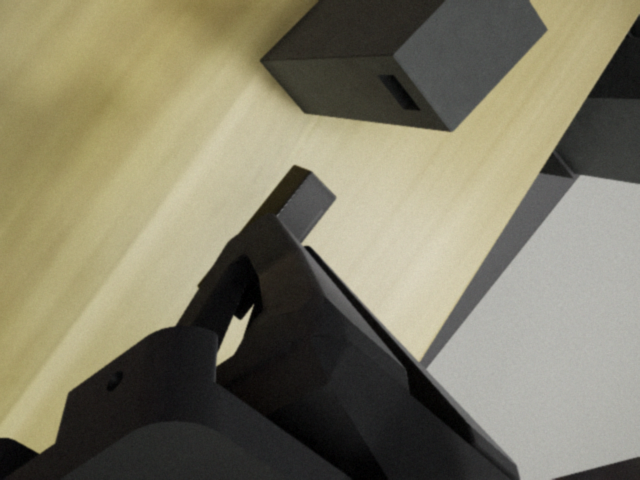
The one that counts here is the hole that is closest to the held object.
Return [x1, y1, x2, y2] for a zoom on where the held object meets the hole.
[210, 20, 410, 220]
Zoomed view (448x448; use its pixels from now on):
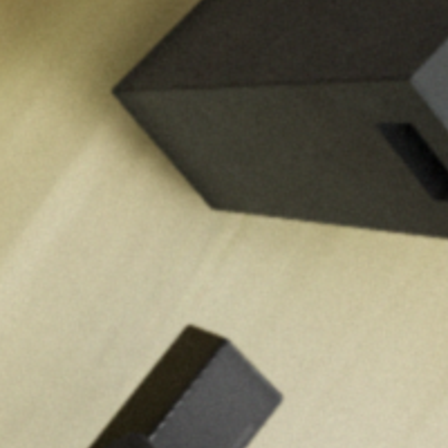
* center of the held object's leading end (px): (237, 360)
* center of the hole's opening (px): (422, 162)
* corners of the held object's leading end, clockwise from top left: (187, 321), (227, 336), (286, 398), (246, 381)
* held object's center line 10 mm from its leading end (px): (181, 429)
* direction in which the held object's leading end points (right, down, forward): [0.61, -0.78, 0.14]
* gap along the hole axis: 30.3 mm
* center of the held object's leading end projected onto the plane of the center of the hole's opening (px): (418, 170)

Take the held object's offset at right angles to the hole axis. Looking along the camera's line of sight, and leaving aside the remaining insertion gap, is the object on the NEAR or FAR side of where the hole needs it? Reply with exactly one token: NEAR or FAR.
FAR

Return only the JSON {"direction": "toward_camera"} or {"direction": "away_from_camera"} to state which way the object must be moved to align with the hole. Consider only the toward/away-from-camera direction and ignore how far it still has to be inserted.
{"direction": "toward_camera"}

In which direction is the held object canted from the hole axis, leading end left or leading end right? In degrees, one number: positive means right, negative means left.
-5

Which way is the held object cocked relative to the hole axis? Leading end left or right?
left

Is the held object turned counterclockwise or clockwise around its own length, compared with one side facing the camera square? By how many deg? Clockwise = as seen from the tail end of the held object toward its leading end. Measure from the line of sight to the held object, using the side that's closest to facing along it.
clockwise, 33 degrees

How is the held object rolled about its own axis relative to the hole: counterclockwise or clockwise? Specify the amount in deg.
clockwise, 11 degrees

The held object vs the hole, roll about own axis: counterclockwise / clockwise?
clockwise
